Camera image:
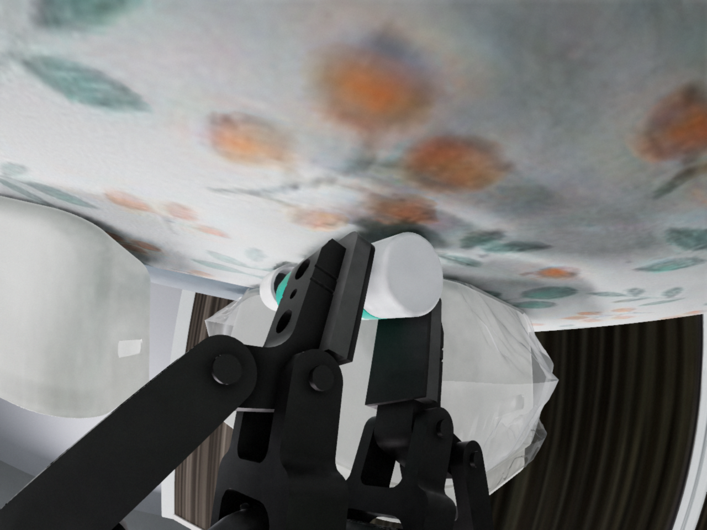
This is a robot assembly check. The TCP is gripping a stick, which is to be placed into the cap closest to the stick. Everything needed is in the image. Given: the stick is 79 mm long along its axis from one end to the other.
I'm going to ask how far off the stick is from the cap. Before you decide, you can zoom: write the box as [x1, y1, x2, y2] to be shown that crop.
[220, 260, 350, 390]
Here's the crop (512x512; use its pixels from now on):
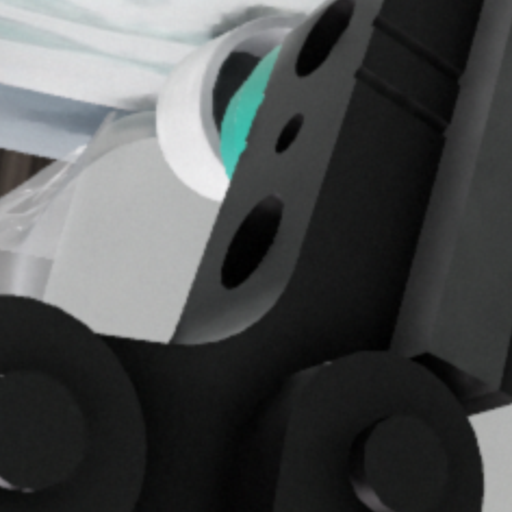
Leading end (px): [294, 144]
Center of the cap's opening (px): [287, 105]
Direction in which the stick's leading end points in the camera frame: [-0.57, 0.16, 0.81]
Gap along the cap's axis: 14.4 mm
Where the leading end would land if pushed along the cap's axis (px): [257, 152]
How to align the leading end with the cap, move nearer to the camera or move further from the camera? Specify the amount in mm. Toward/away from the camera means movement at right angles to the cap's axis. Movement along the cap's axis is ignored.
Further, 5.7 mm
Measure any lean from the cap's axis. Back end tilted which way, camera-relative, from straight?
Away from the camera.
